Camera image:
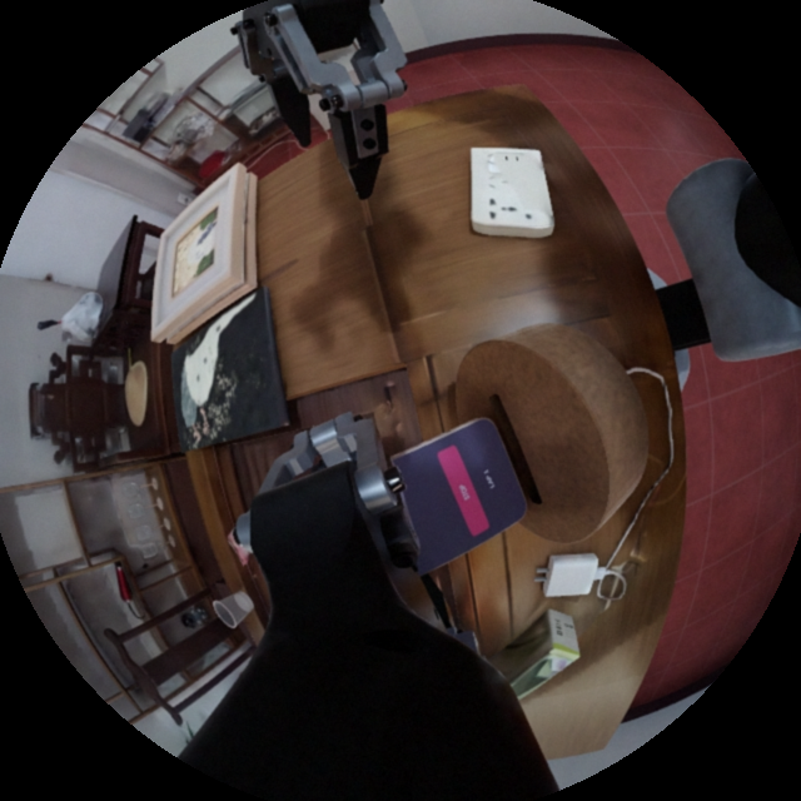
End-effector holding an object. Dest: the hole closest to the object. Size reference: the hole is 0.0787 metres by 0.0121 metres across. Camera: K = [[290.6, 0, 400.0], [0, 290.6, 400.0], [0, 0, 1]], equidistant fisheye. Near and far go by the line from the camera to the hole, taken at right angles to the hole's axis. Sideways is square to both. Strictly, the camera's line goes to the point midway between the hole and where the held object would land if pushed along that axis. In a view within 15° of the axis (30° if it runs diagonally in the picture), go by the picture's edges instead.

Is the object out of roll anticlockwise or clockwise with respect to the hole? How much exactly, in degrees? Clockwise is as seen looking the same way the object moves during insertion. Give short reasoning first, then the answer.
Across its leading end, its midline runs from (492, 420) to (526, 505)
Matched to the hole, that would run from (492, 420) to (526, 505)
So it's rolled about 0°
=> 0 deg

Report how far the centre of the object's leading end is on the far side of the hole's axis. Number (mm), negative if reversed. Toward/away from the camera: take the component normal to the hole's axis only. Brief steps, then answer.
Leading end at (510, 464), hole at (517, 451)
Gap along the axis ≈ 3.1 mm
Pushed straight in, it lands at (513, 462)
Its miss has a component of 8.1 px further from the camera
Scale that way ≈ 0.79 px/mm
Offset = 8.1 / 0.79 = 10.3 mm
=> 10.3

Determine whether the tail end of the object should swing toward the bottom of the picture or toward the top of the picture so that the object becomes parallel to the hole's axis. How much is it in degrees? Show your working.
Leading end at (510, 464)
50 mm back along its center line: (445, 499)
If it were straight, that would be at (447, 501)
The difference has a component of 2.0 px toward the top of the picture
At about 1.62 px/mm, that's 2.0 / 1.62 = 1.2 mm
Its tail end leans asin(1.2 / 50) = 1° that way, so its leading end points toward the bottom of the picture
=> down, 1 deg

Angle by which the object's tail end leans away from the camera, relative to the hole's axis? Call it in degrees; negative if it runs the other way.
3

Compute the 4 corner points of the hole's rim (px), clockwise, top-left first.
(488, 397), (497, 392), (543, 504), (532, 503)

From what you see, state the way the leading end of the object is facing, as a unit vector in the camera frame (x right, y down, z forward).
[0.90, -0.37, 0.21]

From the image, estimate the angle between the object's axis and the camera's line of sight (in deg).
64 deg

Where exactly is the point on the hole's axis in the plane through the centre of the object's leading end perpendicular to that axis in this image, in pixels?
(513, 453)
